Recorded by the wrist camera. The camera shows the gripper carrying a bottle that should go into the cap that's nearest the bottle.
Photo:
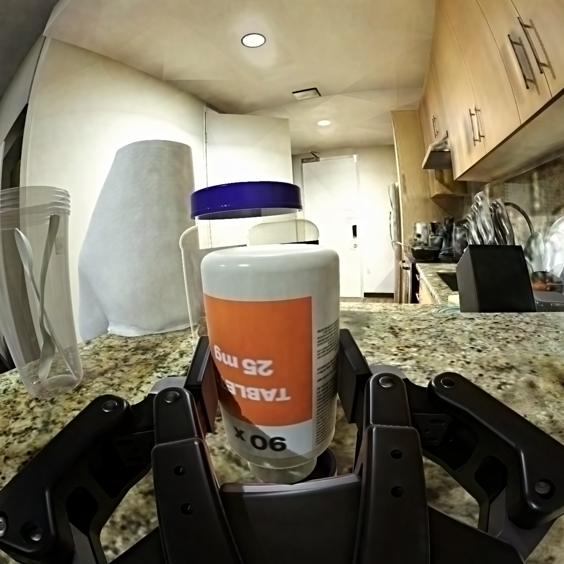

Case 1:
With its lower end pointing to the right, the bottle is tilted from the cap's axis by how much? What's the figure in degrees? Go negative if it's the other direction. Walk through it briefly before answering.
Lower end at (282, 458)
50 mm back along its center line: (276, 378)
If it were straight, that would be at (274, 376)
The difference has a component of 1.9 px to the right
At about 2.4 px/mm, that's 1.9 / 2.4 = 0.8 mm
Its top leans asin(0.8 / 50) = 1° that way, so its lower end points to the left
Answer: -1
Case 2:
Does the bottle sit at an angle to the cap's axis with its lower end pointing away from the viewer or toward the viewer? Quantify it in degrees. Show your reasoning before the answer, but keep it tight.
If it were straight, the bottle would be seen about 44° from end-on
It's seen about 42° from end-on
Its top leans 44 - 42 = 2° toward the viewer, so its lower end points away from the viewer
Answer: 2 degrees away
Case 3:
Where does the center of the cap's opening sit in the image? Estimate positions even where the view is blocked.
(297, 463)
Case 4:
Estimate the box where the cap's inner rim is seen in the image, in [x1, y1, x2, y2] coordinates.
[263, 441, 332, 488]
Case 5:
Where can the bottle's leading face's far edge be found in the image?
(281, 436)
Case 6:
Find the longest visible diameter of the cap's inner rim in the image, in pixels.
69
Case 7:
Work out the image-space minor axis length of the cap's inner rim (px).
47
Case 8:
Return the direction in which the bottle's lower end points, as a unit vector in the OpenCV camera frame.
[0.05, 0.98, 0.20]
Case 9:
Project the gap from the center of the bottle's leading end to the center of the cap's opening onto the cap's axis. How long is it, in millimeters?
4.2 mm
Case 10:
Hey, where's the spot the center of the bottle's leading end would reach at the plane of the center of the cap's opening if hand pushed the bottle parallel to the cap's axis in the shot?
(282, 464)
